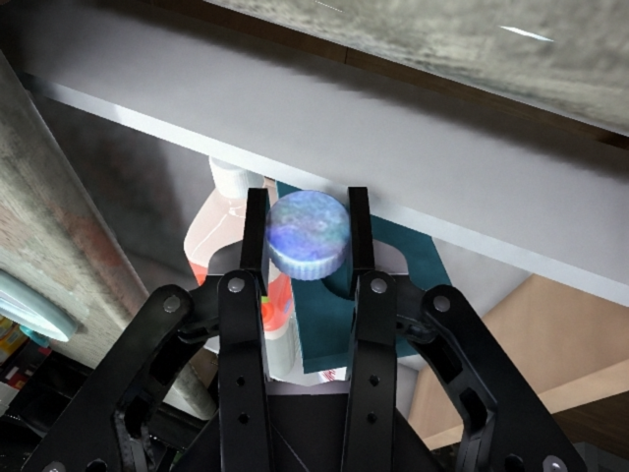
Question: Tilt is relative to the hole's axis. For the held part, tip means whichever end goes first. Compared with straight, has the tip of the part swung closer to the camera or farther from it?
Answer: farther

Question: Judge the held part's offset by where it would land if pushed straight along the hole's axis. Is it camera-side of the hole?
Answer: Yes.

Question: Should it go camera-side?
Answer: No.

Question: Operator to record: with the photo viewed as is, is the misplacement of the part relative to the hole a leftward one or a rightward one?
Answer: Leftward

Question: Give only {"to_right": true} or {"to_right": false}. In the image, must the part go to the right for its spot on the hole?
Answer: {"to_right": true}

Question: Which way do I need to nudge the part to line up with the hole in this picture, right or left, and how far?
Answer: Right, 21 mm
